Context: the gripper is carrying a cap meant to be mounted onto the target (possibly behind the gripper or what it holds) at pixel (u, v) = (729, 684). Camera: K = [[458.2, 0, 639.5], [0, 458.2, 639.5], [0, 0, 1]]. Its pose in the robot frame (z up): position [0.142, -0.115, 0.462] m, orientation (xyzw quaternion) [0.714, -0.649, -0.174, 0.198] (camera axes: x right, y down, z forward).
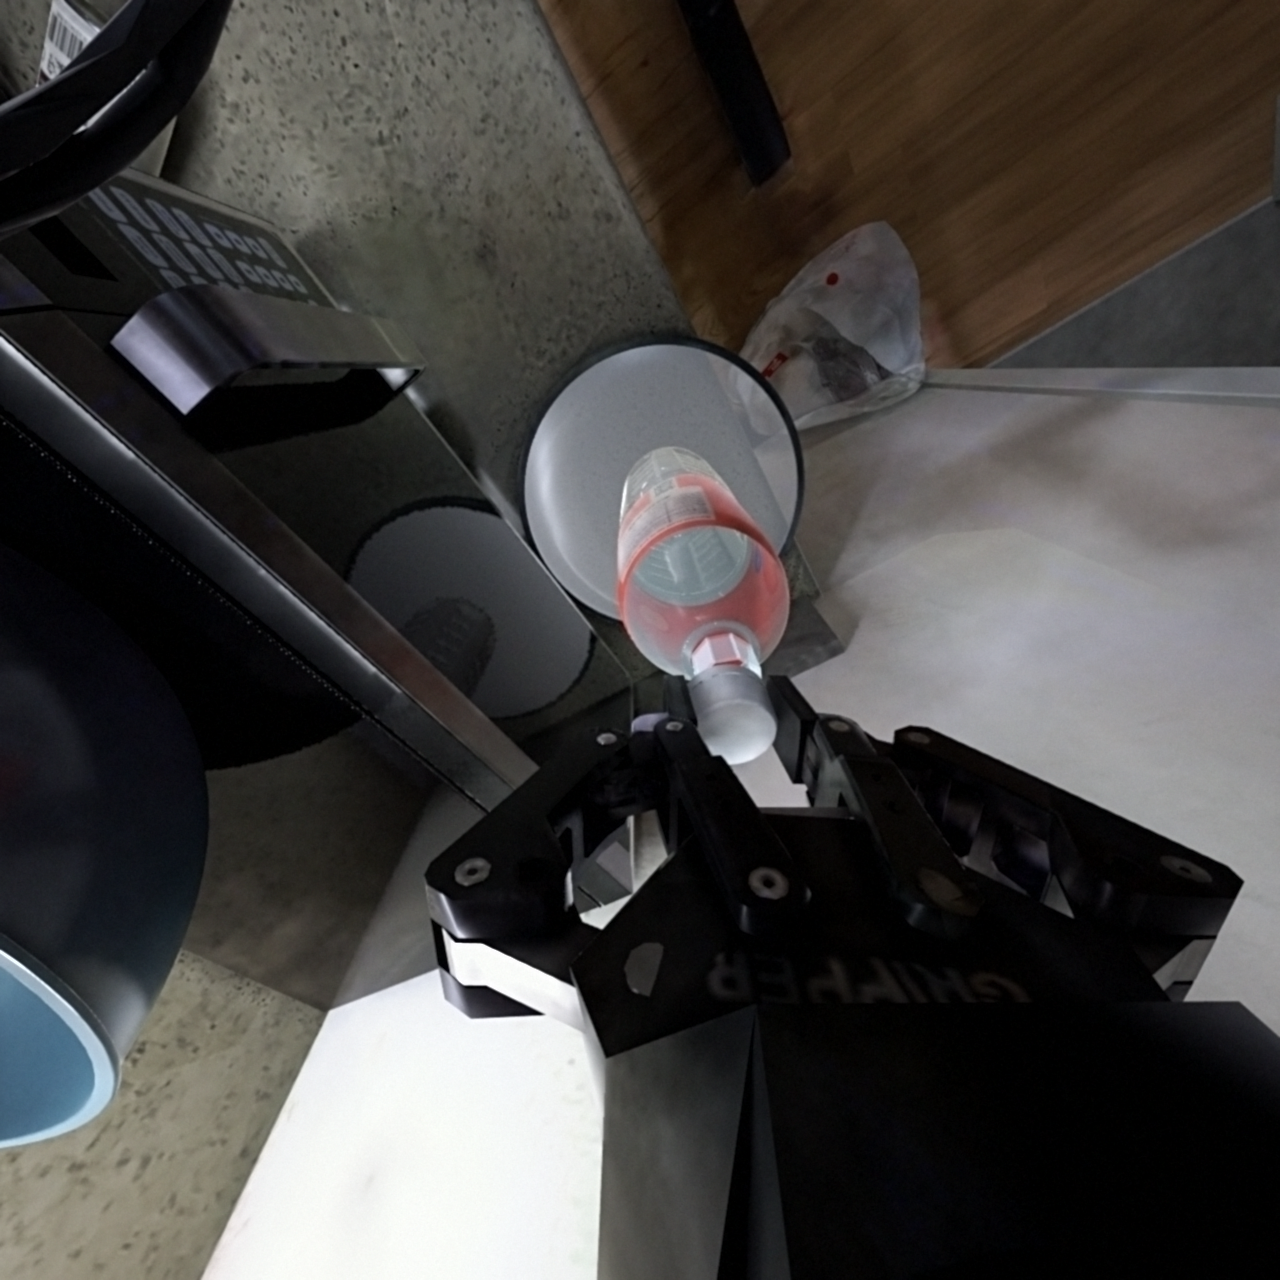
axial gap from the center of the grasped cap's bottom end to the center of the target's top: 3.5 mm
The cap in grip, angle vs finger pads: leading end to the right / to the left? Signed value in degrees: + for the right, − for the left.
-1
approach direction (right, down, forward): [-0.01, -0.51, 0.86]
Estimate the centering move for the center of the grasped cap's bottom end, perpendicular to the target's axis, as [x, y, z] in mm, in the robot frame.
[3.4, -2.1, 0.0]
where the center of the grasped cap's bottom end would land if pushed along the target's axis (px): [722, 691]
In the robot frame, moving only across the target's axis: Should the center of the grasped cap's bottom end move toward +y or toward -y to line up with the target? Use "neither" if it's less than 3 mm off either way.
neither
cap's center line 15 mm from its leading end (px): [731, 725]
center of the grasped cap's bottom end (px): [723, 697]
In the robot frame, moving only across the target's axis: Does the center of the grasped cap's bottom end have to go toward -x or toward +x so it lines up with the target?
+x
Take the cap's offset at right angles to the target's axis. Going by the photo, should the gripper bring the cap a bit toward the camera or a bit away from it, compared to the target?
A bit toward the camera, 2.3 mm.
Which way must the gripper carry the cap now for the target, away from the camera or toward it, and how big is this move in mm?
Toward the camera, 2.3 mm.
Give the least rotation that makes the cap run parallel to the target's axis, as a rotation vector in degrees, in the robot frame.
[-1, 2, 0]
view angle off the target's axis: 38°
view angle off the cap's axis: 42°
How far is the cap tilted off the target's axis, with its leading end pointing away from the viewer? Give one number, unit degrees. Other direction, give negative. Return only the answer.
-3
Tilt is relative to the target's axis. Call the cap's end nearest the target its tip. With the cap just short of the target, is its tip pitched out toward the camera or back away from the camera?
Out toward the camera
